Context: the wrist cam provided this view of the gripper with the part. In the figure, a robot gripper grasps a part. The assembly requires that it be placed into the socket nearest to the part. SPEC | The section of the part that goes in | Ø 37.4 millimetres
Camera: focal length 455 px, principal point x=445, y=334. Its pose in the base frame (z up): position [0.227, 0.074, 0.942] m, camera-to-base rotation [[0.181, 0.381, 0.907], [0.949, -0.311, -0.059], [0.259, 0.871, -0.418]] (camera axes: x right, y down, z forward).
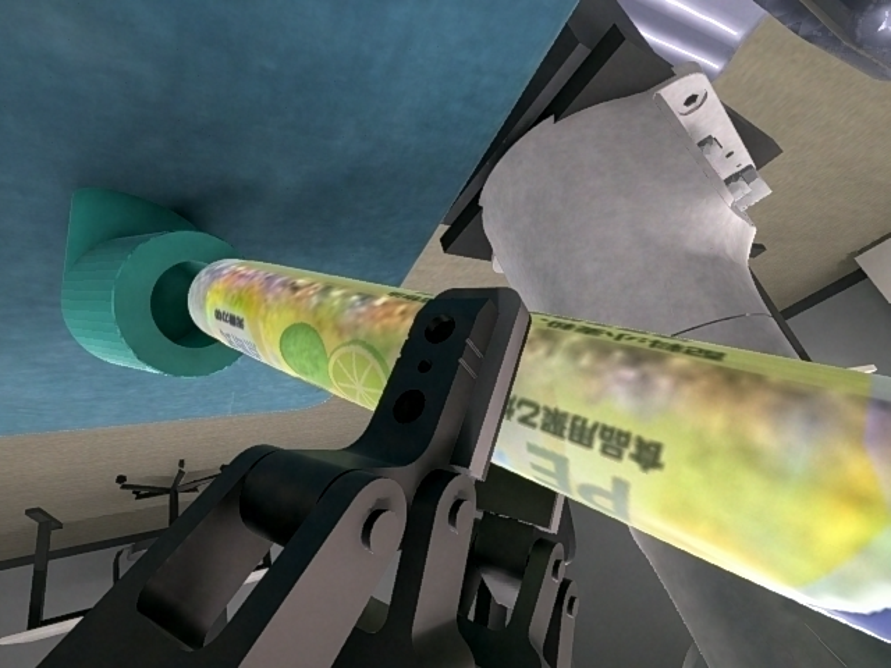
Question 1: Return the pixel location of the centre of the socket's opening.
x=197, y=304
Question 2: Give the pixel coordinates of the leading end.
x=229, y=299
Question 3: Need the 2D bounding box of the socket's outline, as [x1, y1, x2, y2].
[150, 261, 237, 348]
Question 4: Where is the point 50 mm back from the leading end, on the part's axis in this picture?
x=290, y=317
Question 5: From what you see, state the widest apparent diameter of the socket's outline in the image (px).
89 px
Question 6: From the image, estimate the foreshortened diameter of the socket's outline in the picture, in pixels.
85 px
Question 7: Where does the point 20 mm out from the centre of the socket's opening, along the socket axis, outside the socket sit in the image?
x=222, y=305
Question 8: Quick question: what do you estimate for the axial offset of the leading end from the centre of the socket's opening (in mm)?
13.0 mm
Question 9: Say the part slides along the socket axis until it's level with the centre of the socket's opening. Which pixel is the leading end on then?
x=213, y=298
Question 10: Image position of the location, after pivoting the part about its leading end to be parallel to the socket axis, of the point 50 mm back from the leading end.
x=303, y=300
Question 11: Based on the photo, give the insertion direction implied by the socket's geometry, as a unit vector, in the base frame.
[0.33, -0.80, -0.50]
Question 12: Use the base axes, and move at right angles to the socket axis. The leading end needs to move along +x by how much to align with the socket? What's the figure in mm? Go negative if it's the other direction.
-4.7
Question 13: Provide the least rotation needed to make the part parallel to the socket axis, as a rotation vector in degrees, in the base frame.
[-9, -2, -3]
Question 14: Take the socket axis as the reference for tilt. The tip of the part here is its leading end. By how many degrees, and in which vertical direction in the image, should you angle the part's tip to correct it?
8° down
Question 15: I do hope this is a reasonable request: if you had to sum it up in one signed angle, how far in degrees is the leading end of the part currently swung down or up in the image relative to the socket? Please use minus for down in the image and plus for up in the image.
+8°
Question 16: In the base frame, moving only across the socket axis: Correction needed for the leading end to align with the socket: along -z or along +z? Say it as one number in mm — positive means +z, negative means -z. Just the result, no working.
4.1
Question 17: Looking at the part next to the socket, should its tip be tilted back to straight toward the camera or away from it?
Its tip should be tilted back toward the camera.
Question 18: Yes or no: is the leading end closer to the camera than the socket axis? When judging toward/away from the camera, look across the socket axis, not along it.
No
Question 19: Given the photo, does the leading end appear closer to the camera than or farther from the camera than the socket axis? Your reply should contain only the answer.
Farther
